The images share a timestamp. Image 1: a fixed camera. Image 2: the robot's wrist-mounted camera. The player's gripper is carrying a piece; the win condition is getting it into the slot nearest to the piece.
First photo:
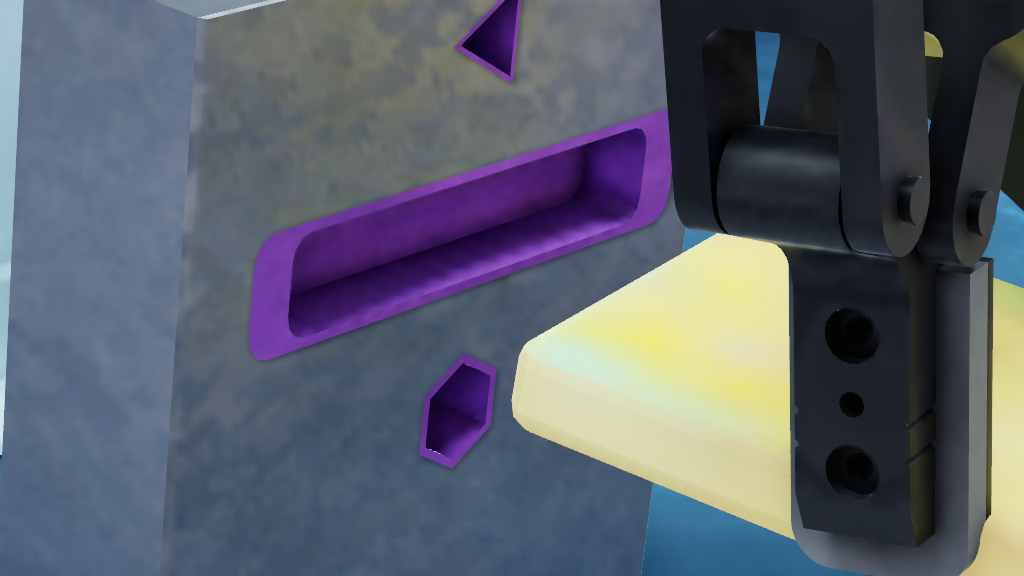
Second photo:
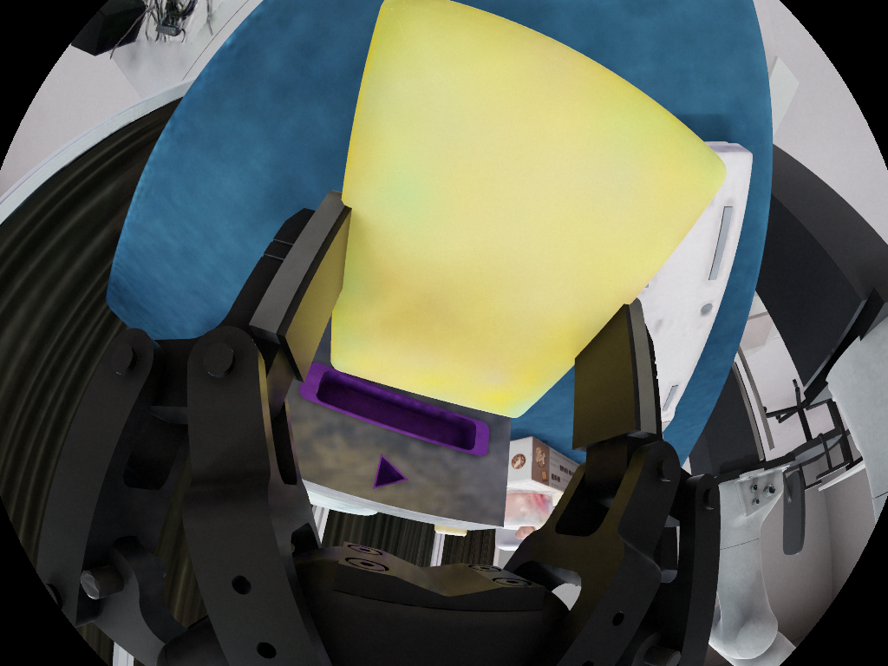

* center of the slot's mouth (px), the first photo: (477, 227)
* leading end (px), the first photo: (640, 301)
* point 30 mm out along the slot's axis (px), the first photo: (652, 298)
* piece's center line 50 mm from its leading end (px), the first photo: (989, 434)
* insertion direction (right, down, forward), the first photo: [-0.76, -0.31, 0.57]
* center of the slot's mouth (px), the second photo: (401, 413)
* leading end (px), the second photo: (428, 385)
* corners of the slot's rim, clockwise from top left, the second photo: (325, 368), (477, 422), (474, 451), (313, 398)
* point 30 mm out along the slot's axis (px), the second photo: (428, 385)
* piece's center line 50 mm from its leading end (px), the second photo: (482, 281)
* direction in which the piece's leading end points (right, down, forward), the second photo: [-0.29, 0.62, 0.73]
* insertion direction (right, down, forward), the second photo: [-0.43, 0.53, 0.73]
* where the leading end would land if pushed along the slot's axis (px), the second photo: (402, 412)
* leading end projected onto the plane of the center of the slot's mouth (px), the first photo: (473, 234)
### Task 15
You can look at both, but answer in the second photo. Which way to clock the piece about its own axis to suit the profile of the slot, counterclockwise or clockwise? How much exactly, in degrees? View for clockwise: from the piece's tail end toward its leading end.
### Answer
counterclockwise, 0.4°
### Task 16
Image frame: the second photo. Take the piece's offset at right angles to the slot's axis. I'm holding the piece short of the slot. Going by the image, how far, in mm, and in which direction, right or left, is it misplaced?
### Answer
0.7 mm, right
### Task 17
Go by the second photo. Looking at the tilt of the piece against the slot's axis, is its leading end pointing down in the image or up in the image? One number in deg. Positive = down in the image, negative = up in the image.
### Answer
4.6
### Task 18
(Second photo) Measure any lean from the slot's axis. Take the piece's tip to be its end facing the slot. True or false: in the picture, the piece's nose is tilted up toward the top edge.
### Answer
False
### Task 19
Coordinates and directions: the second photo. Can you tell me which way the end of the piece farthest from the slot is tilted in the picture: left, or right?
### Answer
Left
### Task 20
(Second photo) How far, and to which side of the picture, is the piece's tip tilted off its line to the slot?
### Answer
8.2° to the right
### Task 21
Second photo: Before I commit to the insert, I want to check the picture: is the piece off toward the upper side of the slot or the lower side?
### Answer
It's off toward the upper side in the picture.
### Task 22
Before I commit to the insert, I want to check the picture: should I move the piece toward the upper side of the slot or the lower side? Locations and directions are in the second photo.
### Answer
Move it toward the lower side in the picture.
